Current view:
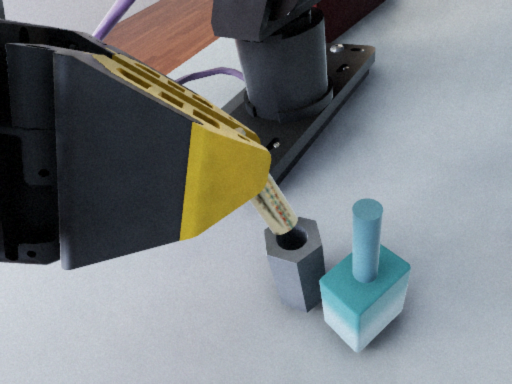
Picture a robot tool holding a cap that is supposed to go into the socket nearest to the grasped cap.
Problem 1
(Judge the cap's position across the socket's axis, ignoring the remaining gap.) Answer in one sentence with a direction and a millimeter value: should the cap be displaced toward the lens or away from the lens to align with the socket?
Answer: It should be displaced 2.8 mm toward the lens.
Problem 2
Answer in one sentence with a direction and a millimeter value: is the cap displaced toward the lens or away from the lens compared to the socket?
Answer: It is displaced 2.8 mm away from the lens.
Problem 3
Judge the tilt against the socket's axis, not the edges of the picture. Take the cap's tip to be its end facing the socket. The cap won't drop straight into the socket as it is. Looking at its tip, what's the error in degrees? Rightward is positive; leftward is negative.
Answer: +18.8°
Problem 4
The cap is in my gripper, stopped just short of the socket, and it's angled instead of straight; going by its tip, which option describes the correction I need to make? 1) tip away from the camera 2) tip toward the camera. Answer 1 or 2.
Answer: 1
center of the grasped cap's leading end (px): (284,224)
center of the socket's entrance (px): (291,237)
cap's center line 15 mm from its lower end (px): (266,198)
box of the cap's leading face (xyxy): [272, 213, 297, 234]
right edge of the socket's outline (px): (307,233)
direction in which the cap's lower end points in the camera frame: [0.52, 0.74, 0.42]
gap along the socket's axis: 6.1 mm
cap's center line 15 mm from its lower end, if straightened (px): (279,200)
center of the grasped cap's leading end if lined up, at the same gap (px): (289,228)
